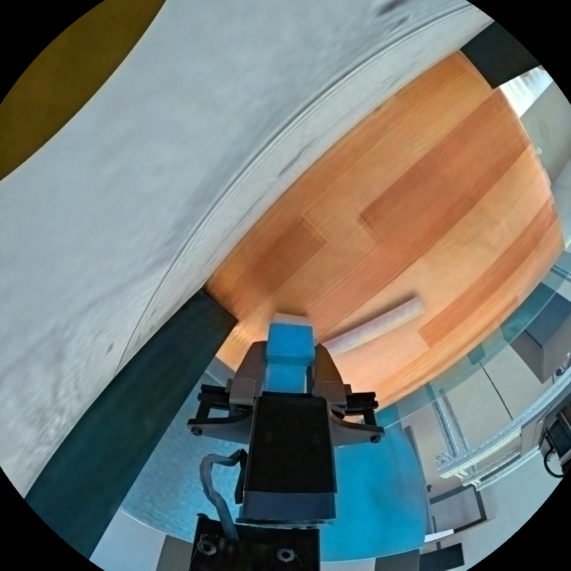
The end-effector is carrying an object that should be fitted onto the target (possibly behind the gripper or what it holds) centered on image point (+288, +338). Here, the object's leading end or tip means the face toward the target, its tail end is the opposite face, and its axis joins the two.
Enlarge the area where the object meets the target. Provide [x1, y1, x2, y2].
[240, 310, 350, 420]
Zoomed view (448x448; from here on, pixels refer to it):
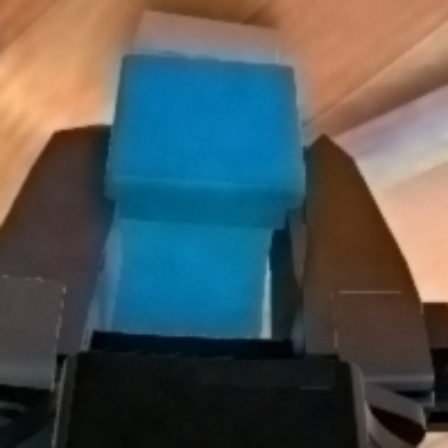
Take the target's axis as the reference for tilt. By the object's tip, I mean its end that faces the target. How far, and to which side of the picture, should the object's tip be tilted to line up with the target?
6° to the right
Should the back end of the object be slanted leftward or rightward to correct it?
It should be slanted leftward.
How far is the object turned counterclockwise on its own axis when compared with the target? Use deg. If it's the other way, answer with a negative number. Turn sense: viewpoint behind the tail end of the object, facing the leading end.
0
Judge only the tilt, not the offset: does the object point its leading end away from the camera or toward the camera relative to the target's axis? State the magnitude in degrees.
toward, 5 degrees
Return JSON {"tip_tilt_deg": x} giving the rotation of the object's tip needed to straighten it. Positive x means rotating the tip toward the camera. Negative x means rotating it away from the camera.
{"tip_tilt_deg": -5}
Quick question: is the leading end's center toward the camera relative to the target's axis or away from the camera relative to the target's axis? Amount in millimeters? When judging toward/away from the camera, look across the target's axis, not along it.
toward, 2.1 mm
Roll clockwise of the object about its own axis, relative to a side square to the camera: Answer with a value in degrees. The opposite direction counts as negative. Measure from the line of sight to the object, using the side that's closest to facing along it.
4
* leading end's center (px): (194, 181)
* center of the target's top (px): (196, 114)
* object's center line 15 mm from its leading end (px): (192, 242)
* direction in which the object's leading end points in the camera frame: [0.03, -0.48, 0.88]
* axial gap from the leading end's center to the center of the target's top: 23.2 mm
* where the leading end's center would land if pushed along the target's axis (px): (207, 108)
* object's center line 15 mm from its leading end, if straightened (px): (184, 236)
